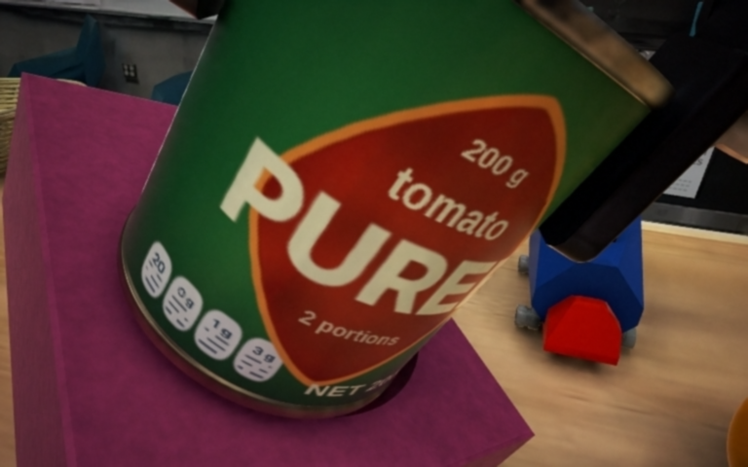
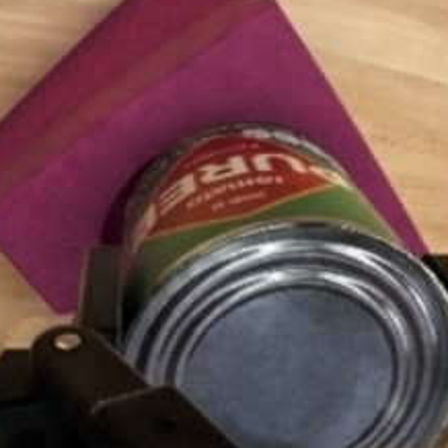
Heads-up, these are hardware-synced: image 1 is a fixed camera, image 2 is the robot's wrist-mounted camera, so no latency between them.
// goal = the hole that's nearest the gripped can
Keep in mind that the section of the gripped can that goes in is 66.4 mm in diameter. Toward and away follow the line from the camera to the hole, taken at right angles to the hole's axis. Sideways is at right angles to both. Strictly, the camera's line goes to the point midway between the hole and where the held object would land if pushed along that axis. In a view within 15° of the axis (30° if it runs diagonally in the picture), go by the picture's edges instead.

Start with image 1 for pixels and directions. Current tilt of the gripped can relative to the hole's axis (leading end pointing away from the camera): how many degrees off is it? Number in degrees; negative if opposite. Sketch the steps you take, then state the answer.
If it were straight, the gripped can would be seen about 50° from end-on
It's seen about 51° from end-on
Its tail end leans 51 - 50 = 1° away from the camera, so its leading end points toward the camera
Final answer: -1
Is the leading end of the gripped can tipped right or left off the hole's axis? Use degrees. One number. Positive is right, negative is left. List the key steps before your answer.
Leading end at (276, 283)
50 mm back along its center line: (401, 98)
If it were straight, that would be at (386, 90)
The difference has a component of 16.7 px right
At about 5.69 px/mm, that's 16.7 / 5.69 = 2.9 mm
Its tail end leans asin(2.9 / 50) = 3° that way, so its leading end points left
Final answer: -3
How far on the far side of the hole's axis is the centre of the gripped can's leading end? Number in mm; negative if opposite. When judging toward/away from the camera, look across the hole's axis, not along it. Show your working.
Image 1: leading end at (276, 283), hole at (294, 284)
Image 2: leading end at (243, 240), hole at (225, 256)
Let g be the gap along the axis, d the offset away from image 1's camera, and s the offset to the right in image 1
s ≈ -3.7 mm
In image 1 it looks -1.8 mm out along the axis: 0.78 g + 0.63 d + 0.01 s = -1.8
In image 2 it looks 6.3 mm across the axis (right is positive): -0.51 d - 0.86 s = 6.3
Solving: g = 2.7 mm, d = -6.1 mm
Final answer: -6.1
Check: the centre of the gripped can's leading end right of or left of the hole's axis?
left
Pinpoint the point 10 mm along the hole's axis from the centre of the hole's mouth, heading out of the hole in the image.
(312, 255)
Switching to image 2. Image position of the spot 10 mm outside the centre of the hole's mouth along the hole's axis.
(231, 270)
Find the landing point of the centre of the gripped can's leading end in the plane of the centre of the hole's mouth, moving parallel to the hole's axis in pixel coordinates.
(241, 236)
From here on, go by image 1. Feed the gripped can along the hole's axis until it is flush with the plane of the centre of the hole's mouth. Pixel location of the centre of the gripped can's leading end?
(271, 291)
